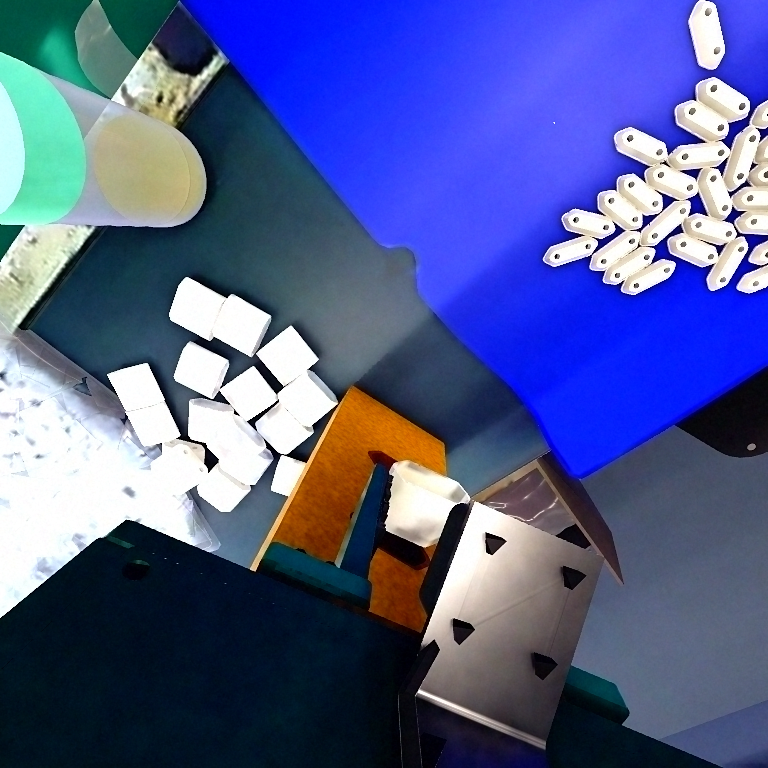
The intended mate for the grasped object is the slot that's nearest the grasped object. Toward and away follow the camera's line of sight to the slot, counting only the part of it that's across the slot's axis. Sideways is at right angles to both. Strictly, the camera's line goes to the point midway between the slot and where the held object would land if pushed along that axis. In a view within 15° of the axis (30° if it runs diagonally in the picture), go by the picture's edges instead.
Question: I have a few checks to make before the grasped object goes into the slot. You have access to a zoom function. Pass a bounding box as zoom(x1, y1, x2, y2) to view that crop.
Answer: zoom(340, 460, 480, 600)
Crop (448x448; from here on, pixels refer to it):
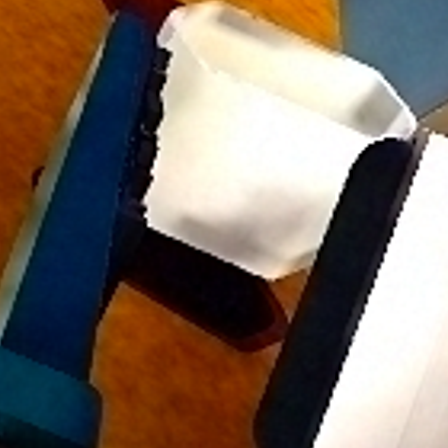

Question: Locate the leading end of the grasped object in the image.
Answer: (200, 211)

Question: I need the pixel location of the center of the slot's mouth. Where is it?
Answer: (162, 252)

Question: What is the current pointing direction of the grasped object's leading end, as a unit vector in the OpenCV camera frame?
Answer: [-0.37, 0.77, 0.52]

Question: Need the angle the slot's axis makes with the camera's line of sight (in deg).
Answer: 54°

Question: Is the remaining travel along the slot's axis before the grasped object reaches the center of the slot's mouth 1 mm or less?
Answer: no

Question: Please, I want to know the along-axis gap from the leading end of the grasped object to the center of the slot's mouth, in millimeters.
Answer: 10 mm

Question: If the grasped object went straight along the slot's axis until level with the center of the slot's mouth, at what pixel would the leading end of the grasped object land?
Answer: (163, 254)

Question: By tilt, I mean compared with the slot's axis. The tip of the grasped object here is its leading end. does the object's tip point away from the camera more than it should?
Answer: yes

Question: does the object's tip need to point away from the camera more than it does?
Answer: no

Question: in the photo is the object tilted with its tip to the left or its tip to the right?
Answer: right

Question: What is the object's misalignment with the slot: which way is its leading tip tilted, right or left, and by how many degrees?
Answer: Right, 4 degrees

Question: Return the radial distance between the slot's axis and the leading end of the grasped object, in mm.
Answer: 0 mm
